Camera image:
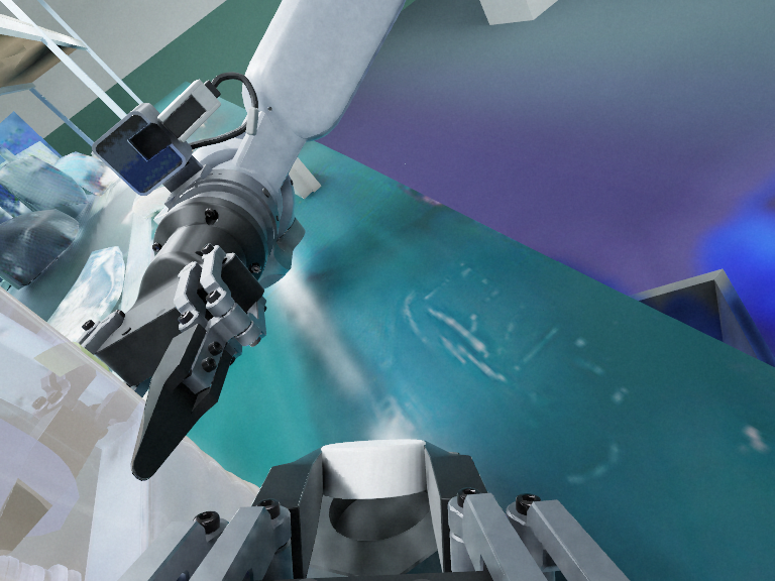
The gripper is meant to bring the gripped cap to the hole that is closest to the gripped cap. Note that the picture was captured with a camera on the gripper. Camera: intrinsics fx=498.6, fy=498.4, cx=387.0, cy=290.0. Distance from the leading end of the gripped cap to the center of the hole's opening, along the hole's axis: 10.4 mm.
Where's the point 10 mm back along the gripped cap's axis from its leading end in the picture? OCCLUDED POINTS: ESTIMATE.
(374, 458)
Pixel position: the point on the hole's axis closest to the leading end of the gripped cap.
(375, 475)
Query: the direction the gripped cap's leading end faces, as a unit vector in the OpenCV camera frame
[0.05, 0.97, -0.23]
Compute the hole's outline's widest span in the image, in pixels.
109
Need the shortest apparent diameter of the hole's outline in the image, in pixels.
69
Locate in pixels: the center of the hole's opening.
(381, 500)
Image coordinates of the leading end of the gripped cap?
(375, 489)
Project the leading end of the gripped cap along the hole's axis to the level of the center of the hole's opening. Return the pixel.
(382, 514)
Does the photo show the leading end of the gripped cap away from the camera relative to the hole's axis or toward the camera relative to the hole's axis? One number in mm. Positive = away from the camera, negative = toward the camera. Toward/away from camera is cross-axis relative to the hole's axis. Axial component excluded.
-7.8
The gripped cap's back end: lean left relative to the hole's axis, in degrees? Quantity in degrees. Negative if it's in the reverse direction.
-12
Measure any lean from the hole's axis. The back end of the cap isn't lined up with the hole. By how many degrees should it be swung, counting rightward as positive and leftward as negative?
-12°
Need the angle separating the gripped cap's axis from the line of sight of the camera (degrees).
82
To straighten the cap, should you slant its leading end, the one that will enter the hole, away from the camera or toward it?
away
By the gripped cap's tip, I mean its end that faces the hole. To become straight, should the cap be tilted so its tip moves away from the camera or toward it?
It should be tilted so its tip moves away from the camera.
